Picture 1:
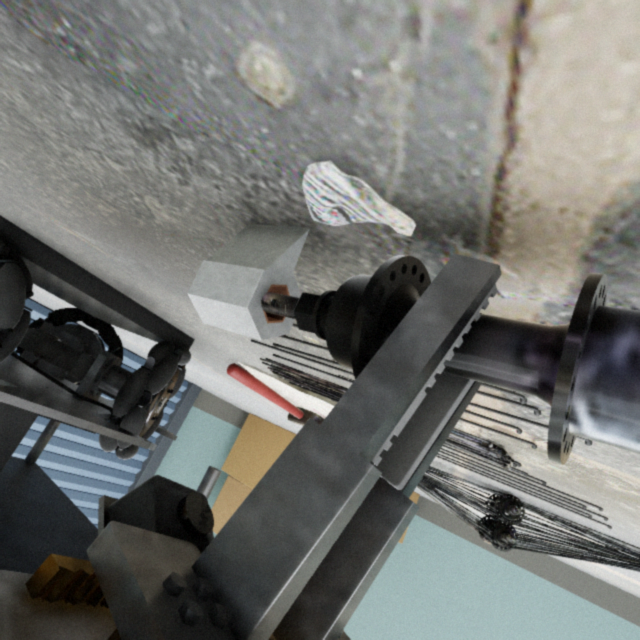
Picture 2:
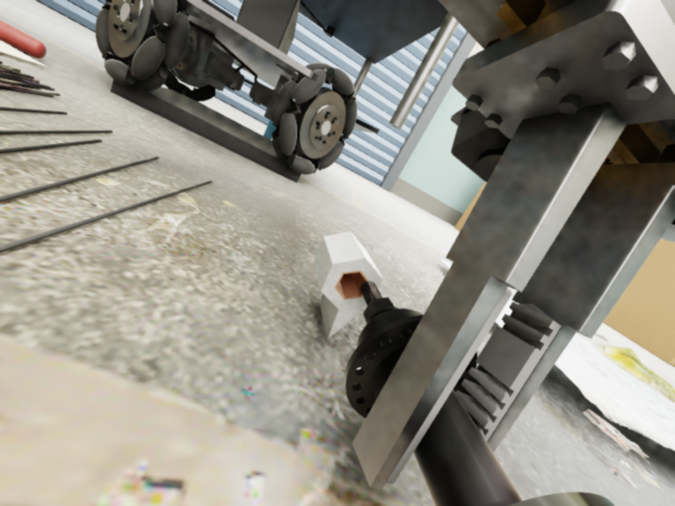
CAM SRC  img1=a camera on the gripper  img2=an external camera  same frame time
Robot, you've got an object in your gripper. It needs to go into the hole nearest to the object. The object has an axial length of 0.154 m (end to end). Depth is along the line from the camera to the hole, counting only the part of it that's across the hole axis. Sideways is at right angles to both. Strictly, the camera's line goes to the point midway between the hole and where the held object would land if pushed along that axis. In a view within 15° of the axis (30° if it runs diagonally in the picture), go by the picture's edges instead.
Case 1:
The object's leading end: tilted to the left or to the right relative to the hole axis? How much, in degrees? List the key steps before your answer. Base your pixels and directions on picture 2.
Leading end at (367, 286)
50 mm back along its center line: (406, 364)
If it were straight, that would be at (405, 363)
The difference has a component of 1.3 px to the right
At about 3.08 px/mm, that's 1.3 / 3.08 = 0.4 mm
Its tail end leans asin(0.4 / 50) = 0° that way
=> 0 deg

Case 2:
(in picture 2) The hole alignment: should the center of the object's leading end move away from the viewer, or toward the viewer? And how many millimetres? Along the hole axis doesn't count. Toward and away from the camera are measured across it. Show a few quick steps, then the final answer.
Picture 2: leading end at (367, 286), hole at (352, 285)
Picture 1: leading end at (267, 301), hole at (277, 303)
Let g be the gap along the axis, d the offset away from picture 2's camera, and s the offset to the right in picture 2
s ≈ 6.3 mm
In picture 2 it looks 3.3 mm out along the axis: 0.53 g + 0.85 d - 0.04 s = 3.3
In picture 1 it looks -3.8 mm out along the axis: 0.73 g - 0.32 d - 0.6 s = -3.8
Solving: g = 1.4 mm, d = 3.3 mm
=> 3.3 mm toward

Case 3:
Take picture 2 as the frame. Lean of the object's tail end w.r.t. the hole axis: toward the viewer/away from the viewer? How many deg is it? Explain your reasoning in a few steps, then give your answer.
Leading end at (367, 286)
50 mm back along its center line: (406, 364)
If it were straight, that would be at (405, 363)
The difference has a component of 1.1 px away from the viewer
At about 2.21 px/mm, that's 1.1 / 2.21 = 0.5 mm
Its tail end leans asin(0.5 / 50) = 1° that way, so its leading end points toward the viewer
=> 1 deg away

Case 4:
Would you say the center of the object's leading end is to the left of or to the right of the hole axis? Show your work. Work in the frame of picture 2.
Leading end at (367, 286), hole at (352, 285)
Gap along the axis ≈ 1.5 mm
Pushed straight in, it lands at (366, 285)
Its miss has a component of 13.3 px to the right
Scale that way ≈ 2.09 px/mm
Offset = 13.3 / 2.09 = 6.4 mm
=> right
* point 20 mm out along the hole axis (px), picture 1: (317, 312)
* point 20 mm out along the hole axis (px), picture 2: (361, 309)
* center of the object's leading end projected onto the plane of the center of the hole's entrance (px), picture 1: (264, 301)

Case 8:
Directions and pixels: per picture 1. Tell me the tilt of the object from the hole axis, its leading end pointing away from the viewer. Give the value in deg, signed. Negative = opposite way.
1
